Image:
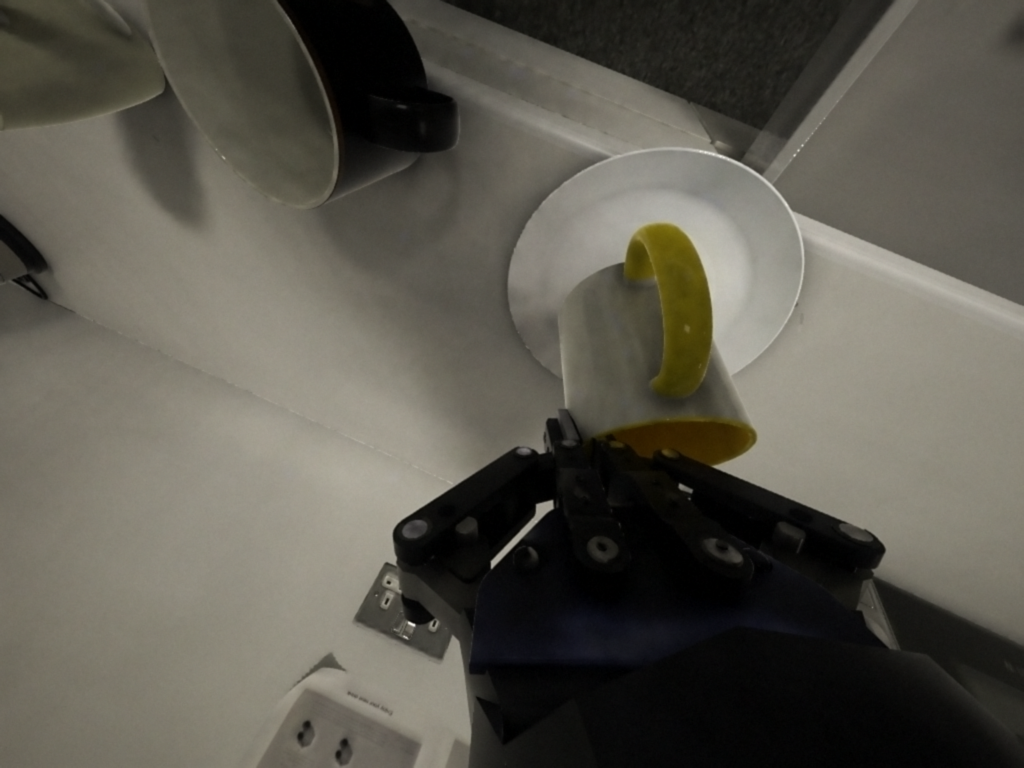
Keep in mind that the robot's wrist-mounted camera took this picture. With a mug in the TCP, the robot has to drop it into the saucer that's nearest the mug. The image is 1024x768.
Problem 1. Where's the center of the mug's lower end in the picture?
(620, 312)
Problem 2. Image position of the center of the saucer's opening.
(629, 308)
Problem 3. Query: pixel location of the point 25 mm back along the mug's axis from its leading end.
(627, 342)
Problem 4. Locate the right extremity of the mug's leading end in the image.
(686, 303)
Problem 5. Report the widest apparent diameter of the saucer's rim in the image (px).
290 px
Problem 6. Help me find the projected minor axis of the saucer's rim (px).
238 px
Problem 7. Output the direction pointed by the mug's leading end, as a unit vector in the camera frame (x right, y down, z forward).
[0.01, -0.85, 0.53]
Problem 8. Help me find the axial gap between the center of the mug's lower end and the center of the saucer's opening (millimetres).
28.1 mm
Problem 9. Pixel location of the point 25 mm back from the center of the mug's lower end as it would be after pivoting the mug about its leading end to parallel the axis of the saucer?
(616, 334)
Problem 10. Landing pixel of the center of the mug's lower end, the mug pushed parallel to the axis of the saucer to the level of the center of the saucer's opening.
(624, 290)
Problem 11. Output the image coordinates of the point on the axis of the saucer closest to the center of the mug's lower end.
(626, 330)
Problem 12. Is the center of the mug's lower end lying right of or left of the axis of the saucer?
left
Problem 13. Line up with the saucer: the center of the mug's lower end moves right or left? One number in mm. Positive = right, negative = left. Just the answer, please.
5.4
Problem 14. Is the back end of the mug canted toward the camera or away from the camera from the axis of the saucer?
away
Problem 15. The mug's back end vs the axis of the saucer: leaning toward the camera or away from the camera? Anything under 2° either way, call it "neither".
away
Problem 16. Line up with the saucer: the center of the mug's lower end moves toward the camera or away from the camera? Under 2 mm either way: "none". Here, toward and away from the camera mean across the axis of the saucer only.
away
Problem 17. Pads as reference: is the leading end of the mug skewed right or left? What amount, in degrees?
left, 1°
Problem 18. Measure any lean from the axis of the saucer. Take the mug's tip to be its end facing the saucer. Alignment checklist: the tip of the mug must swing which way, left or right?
right
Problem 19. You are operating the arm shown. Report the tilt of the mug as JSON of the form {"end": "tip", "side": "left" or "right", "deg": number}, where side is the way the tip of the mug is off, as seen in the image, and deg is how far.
{"end": "tip", "side": "left", "deg": 16}
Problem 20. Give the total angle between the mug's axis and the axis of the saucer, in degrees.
22°
